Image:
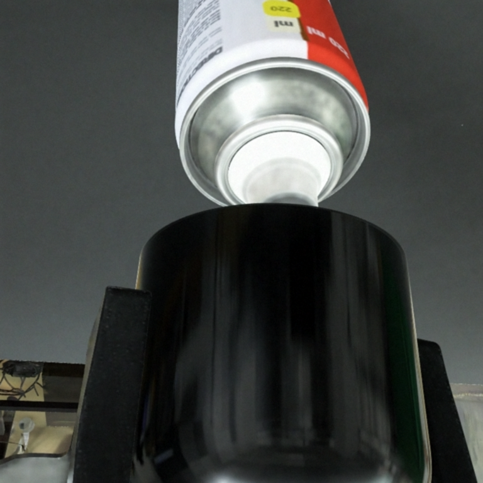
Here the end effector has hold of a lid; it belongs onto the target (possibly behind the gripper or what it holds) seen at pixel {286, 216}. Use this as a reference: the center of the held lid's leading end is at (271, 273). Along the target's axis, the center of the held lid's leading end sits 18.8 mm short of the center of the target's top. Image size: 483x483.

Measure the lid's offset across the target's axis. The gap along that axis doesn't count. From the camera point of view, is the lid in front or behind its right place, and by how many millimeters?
In front, 4.1 mm

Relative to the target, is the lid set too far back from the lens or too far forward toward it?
Too far forward toward the lens, 4.1 mm.

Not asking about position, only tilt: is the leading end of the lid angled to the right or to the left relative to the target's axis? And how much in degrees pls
8° right

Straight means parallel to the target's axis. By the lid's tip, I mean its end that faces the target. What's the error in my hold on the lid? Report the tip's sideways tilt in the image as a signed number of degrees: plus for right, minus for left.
8°

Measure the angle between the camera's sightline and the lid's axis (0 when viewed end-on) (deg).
65

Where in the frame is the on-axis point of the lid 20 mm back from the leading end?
(270, 371)

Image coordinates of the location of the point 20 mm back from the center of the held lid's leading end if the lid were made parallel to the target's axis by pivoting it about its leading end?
(283, 362)

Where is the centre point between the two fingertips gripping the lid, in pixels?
(266, 322)

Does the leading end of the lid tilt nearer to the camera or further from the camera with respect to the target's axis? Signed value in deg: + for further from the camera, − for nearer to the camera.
-11

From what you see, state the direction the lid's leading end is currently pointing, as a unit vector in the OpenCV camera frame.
[0.04, -0.88, 0.48]
